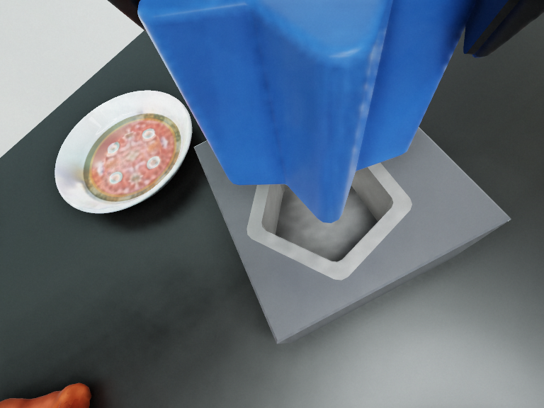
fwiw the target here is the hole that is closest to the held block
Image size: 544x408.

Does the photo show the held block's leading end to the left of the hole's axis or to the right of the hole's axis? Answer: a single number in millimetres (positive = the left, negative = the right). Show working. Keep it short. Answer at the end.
Lower end at (311, 141), hole at (321, 196)
Gap along the axis ≈ 30.0 mm
Pushed straight in, it lands at (316, 196)
Its miss has a component of 5.9 px to the left
Scale that way ≈ 2.97 px/mm
Offset = 5.9 / 2.97 = 2.0 mm
Answer: 2.0
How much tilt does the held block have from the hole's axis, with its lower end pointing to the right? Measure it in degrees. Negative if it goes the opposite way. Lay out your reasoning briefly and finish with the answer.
Lower end at (311, 141)
30 mm back along its center line: (307, 19)
If it were straight, that would be at (301, 20)
The difference has a component of 5.9 px to the right
At about 6.62 px/mm, that's 5.9 / 6.62 = 0.9 mm
Its rear end leans asin(0.9 / 30) = 2° that way, so its lower end points to the left
Answer: -2
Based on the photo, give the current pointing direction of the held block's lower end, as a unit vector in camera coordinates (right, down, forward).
[0.15, 0.43, 0.89]
